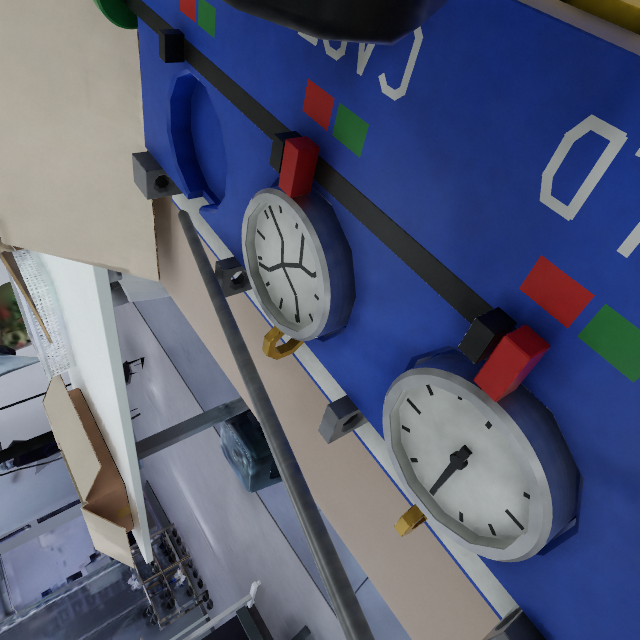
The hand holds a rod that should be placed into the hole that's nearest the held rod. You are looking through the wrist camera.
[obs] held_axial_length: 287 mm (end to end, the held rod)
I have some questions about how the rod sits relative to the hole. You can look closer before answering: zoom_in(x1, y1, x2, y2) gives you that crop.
zoom_in(150, 170, 250, 270)
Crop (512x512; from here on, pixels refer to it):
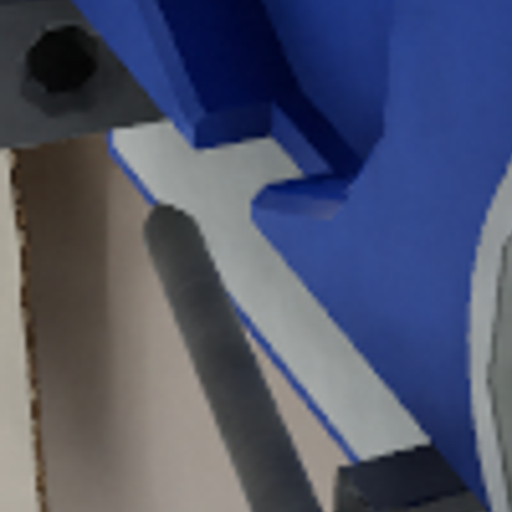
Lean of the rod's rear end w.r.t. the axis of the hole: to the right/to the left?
left
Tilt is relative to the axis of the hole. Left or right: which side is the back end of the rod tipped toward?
Left
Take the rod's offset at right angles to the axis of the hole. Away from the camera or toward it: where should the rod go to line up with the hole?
Toward it
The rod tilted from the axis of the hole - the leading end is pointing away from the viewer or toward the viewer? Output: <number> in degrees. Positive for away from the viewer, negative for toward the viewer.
+16
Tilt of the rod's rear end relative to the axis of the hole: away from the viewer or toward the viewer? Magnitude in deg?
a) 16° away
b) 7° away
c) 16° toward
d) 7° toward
c
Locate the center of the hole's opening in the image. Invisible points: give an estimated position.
(69, 67)
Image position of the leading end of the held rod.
(161, 210)
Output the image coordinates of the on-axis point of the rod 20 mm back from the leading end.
(203, 312)
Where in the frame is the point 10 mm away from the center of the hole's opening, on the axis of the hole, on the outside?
(117, 128)
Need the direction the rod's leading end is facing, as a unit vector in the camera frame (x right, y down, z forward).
[-0.38, -0.59, 0.71]
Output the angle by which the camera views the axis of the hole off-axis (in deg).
38°
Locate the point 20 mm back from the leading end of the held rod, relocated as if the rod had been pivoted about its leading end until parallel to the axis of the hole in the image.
(262, 340)
